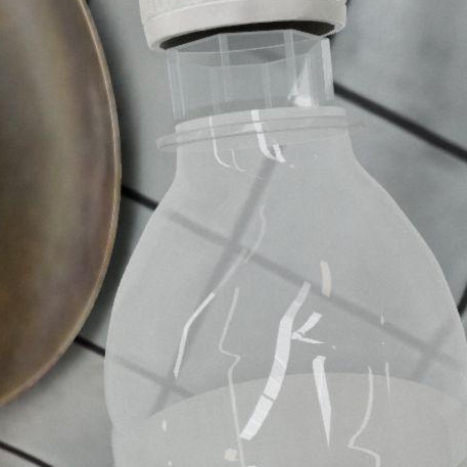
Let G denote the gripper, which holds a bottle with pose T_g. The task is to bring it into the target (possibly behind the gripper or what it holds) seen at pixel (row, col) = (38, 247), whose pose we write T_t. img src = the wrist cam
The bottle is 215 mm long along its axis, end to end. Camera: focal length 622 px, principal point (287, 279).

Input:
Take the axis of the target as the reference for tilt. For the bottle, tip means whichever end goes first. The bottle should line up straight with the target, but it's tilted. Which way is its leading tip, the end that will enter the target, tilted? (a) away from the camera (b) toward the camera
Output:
a
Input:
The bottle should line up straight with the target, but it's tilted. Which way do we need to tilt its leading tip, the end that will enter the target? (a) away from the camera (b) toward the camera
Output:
b
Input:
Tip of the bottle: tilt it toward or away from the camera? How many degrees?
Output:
Toward, 5°
